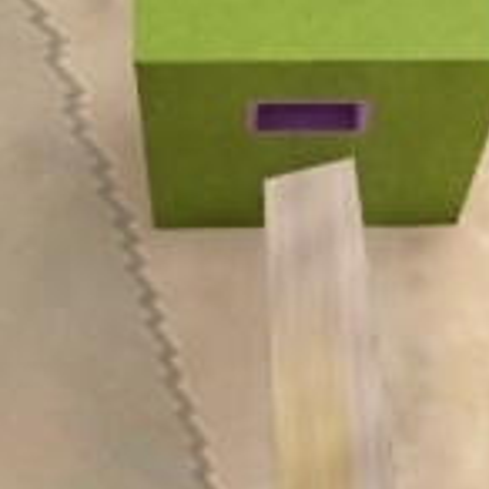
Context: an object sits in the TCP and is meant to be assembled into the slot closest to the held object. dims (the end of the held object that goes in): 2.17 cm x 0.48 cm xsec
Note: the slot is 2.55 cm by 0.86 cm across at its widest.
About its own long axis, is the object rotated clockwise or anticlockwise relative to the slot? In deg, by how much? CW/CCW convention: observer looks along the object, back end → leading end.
16 degrees anticlockwise
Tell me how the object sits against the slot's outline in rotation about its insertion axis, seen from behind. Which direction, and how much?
Counterclockwise, 16 degrees
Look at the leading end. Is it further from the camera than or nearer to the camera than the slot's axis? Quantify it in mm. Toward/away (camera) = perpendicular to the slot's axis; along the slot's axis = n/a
8.2 mm nearer
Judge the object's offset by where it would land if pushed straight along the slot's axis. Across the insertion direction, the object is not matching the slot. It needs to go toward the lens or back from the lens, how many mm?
Back from the lens, 8.2 mm.
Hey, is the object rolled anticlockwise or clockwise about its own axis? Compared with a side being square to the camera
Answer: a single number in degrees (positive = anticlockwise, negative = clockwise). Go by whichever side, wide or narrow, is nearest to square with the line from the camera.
+8
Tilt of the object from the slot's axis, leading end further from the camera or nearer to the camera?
further
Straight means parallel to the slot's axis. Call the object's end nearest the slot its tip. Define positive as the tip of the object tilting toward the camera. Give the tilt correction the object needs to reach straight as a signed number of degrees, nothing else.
10
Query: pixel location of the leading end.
[309, 176]
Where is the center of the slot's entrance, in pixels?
[308, 117]
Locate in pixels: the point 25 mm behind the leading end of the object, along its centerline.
[316, 259]
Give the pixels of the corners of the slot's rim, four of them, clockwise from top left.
[256, 104], [362, 103], [357, 130], [255, 131]
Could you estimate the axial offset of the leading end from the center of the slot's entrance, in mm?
23.1
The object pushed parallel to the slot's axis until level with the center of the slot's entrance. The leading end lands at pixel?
[304, 91]
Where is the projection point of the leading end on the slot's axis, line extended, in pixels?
[313, 200]
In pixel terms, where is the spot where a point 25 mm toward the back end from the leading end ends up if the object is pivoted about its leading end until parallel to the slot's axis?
[315, 273]
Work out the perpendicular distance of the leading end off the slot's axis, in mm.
8.2
